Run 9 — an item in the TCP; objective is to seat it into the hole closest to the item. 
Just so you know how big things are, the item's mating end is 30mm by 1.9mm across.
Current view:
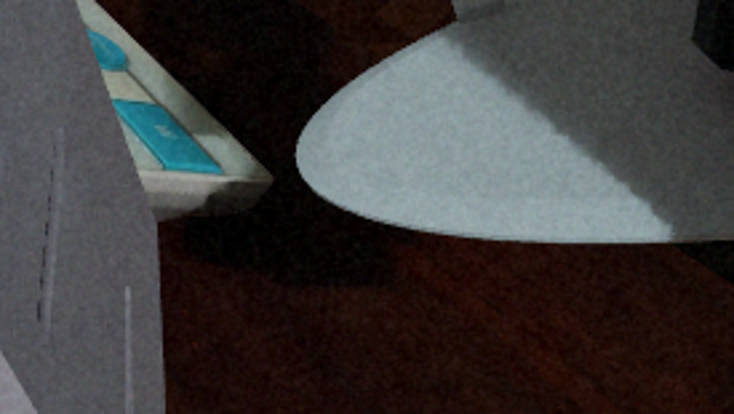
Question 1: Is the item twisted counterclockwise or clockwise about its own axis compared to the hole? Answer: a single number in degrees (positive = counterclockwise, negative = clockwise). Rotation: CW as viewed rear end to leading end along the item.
-6
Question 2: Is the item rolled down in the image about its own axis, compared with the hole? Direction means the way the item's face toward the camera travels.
no
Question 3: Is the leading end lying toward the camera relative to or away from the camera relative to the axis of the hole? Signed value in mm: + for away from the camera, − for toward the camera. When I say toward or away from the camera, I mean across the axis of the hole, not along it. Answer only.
4
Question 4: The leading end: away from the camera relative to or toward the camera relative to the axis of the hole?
away
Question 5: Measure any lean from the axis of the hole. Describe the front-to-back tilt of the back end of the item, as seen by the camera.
Leaning toward the camera
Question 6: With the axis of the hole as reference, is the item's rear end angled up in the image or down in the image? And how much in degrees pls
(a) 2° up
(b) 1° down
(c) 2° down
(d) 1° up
a
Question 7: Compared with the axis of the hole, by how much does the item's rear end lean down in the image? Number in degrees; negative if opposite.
-2
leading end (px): (296, 157)
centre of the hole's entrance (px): (52, 218)
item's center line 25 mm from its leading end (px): (639, 76)
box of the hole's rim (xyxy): [38, 126, 64, 344]
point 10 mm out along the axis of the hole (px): (154, 198)
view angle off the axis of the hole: 75°
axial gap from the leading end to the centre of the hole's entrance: 23 mm
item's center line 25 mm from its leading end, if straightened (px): (625, 89)
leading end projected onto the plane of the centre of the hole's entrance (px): (61, 206)
